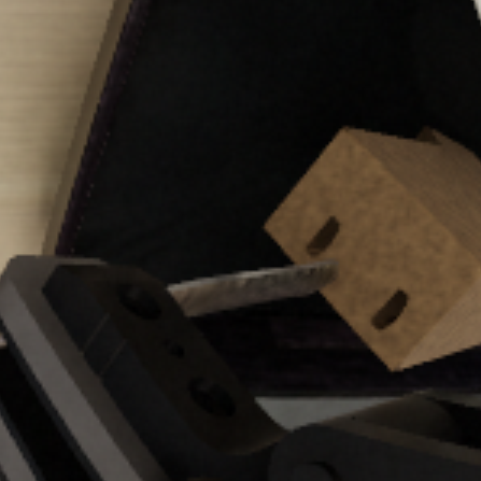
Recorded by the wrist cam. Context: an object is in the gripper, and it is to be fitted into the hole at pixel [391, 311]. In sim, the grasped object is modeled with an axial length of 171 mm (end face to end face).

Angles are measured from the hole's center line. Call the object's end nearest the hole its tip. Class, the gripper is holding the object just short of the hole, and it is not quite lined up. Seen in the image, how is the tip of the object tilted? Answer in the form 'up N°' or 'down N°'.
up 3.4°
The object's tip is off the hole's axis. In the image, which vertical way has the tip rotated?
Up
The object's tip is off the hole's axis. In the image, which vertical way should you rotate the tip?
Down
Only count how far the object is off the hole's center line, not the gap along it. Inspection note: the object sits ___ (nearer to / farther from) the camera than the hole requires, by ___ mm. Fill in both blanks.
Farther from, 1.8 mm
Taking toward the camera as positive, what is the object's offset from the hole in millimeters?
-1.8 mm
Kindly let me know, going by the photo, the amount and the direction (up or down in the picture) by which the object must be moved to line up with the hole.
Down, 9.9 mm
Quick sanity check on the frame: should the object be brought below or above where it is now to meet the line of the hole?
Below
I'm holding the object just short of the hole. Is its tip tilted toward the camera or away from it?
Away from the camera.
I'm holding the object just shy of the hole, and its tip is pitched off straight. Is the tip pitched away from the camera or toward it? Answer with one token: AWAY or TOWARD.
AWAY
